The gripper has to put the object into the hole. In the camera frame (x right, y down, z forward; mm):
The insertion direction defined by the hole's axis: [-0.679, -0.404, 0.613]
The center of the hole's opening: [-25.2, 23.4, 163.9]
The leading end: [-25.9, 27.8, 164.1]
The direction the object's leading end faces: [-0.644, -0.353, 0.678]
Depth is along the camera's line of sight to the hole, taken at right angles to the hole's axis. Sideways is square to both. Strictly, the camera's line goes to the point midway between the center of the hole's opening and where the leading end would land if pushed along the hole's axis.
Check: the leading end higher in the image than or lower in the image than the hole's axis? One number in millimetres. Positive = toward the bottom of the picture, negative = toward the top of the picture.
3.7
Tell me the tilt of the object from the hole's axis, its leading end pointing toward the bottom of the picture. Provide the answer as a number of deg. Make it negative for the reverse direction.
0.1
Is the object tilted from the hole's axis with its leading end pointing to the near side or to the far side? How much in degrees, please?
far side, 5.2°
